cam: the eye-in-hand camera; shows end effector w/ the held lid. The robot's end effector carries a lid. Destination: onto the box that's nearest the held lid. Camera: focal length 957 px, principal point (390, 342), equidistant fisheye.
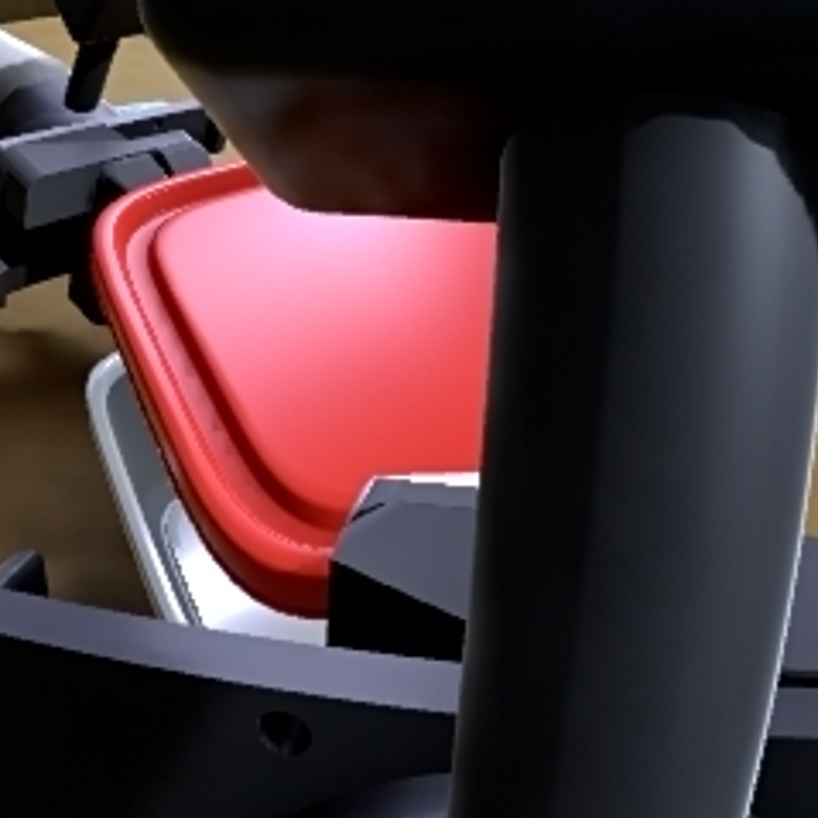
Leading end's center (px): (382, 313)
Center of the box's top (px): (345, 452)
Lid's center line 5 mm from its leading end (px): (381, 296)
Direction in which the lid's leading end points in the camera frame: [0.01, 0.79, 0.61]
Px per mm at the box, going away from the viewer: 2.3
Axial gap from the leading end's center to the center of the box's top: 40.2 mm
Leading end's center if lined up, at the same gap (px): (351, 312)
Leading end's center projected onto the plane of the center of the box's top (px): (373, 452)
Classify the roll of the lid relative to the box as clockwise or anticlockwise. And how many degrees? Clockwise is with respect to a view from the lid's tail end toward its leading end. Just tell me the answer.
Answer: 1.1 degrees anticlockwise
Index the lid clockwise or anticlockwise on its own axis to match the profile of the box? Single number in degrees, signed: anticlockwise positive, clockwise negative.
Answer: -1.1
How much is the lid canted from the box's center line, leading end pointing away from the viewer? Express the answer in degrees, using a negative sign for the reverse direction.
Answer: 8.6
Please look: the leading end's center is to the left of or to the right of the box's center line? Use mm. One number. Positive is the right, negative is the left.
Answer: 7.1
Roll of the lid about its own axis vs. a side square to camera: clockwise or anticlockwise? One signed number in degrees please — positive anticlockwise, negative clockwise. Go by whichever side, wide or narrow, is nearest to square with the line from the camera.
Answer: 25.3
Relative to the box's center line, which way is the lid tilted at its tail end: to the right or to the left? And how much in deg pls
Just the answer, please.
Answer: 3.8 degrees left
